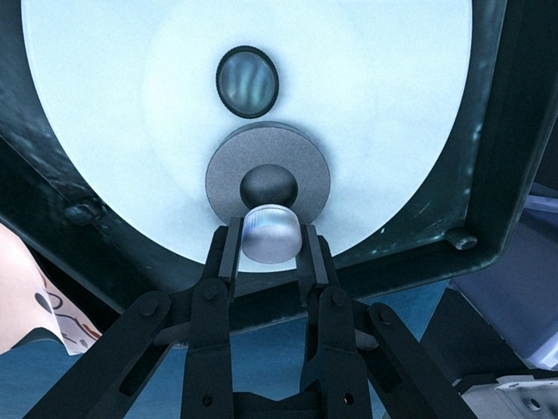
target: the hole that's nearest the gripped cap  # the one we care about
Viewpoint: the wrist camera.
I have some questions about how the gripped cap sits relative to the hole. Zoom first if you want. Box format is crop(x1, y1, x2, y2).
crop(240, 130, 380, 270)
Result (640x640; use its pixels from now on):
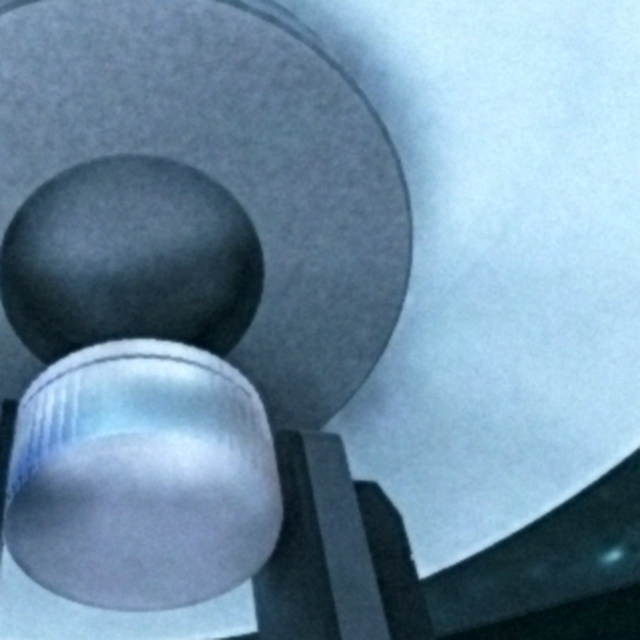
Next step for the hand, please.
Swing the gripped cap's tail end 9.7° nearer to the camera, pivoting on its leading end. Move the gripped cap 14 mm nearer to the camera. Then guide it straight in.
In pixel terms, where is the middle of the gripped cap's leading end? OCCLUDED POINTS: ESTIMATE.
(141,432)
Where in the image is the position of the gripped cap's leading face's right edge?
(267,429)
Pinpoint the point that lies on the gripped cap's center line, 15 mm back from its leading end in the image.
(141,525)
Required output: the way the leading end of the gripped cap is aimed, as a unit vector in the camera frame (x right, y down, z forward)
[-0.03, -0.67, 0.74]
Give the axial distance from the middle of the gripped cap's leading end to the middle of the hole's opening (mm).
15 mm
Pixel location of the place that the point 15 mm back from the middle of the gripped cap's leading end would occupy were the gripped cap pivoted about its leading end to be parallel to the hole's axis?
(145,509)
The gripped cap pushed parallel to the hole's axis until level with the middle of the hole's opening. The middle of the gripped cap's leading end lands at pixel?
(138,369)
